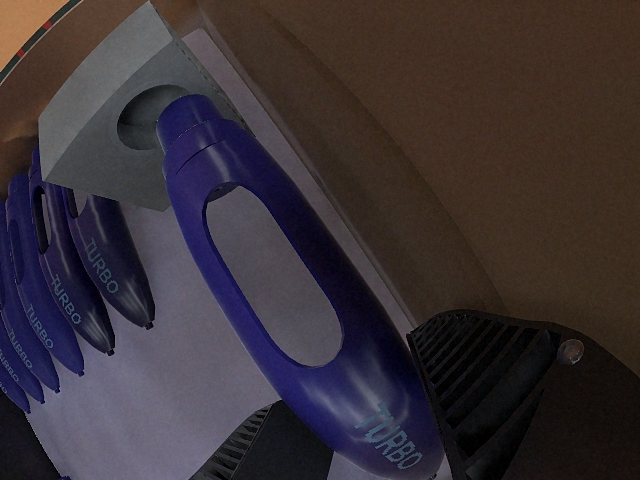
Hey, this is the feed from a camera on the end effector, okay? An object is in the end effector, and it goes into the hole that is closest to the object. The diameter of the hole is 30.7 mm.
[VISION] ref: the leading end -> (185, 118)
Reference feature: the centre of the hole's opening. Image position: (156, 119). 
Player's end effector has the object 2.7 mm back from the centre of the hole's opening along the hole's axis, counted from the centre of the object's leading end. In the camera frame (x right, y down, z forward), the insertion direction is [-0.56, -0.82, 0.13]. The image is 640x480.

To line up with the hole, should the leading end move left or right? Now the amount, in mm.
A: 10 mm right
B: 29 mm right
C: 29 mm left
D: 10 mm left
D
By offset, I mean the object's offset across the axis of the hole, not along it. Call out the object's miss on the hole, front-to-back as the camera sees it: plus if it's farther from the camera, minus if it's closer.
+5 mm
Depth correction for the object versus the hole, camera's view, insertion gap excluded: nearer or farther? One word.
nearer
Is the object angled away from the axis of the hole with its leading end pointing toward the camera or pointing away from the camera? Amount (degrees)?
Away, 1 deg
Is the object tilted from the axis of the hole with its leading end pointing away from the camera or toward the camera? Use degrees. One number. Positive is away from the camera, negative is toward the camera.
1
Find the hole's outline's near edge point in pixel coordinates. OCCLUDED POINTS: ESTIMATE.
(141, 91)
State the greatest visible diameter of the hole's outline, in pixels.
85 px
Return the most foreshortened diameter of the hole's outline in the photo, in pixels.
57 px
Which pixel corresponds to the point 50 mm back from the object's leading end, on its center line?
(247, 226)
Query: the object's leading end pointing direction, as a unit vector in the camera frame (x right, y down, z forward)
[-0.56, -0.81, 0.15]
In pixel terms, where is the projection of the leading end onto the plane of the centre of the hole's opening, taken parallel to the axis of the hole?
(183, 114)
